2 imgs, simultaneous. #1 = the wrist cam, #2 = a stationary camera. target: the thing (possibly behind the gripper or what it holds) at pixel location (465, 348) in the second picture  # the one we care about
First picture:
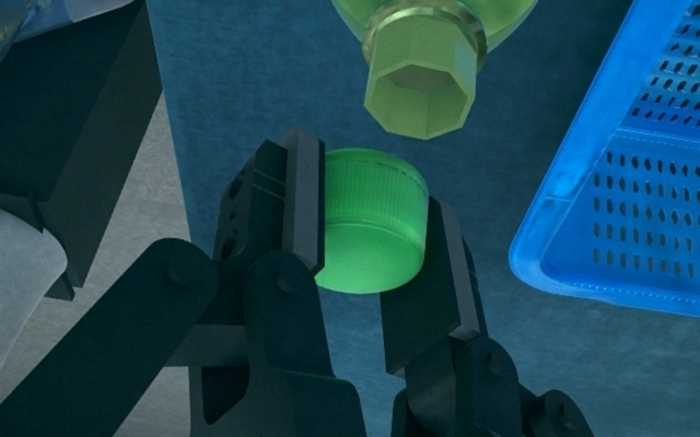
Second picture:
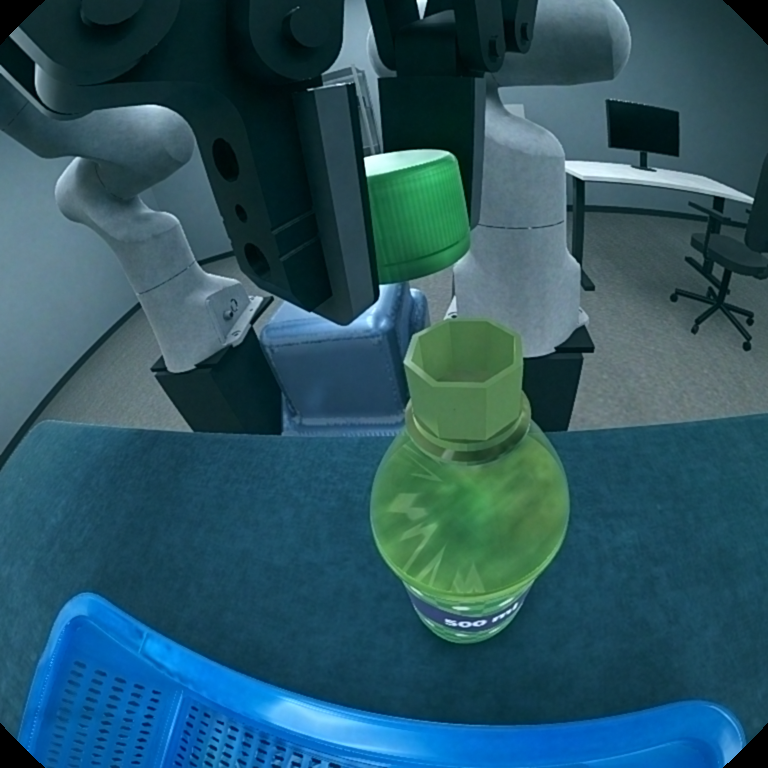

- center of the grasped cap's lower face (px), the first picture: (359, 192)
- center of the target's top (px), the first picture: (419, 101)
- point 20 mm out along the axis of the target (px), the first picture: (412, 168)
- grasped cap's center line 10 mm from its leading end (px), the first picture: (356, 228)
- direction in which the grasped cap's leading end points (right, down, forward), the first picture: [0.07, -0.81, 0.58]
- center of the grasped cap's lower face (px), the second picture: (395, 249)
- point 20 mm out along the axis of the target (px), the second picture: (457, 255)
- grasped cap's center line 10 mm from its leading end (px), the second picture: (385, 204)
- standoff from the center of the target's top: 19 mm
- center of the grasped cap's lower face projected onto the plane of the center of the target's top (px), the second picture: (409, 325)
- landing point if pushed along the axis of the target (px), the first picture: (369, 132)
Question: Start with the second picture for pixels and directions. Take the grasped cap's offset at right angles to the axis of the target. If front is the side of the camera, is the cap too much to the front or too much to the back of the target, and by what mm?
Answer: Too much to the back, 12 mm.
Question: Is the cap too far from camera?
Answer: Yes
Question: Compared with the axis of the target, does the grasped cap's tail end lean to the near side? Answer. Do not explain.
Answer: yes
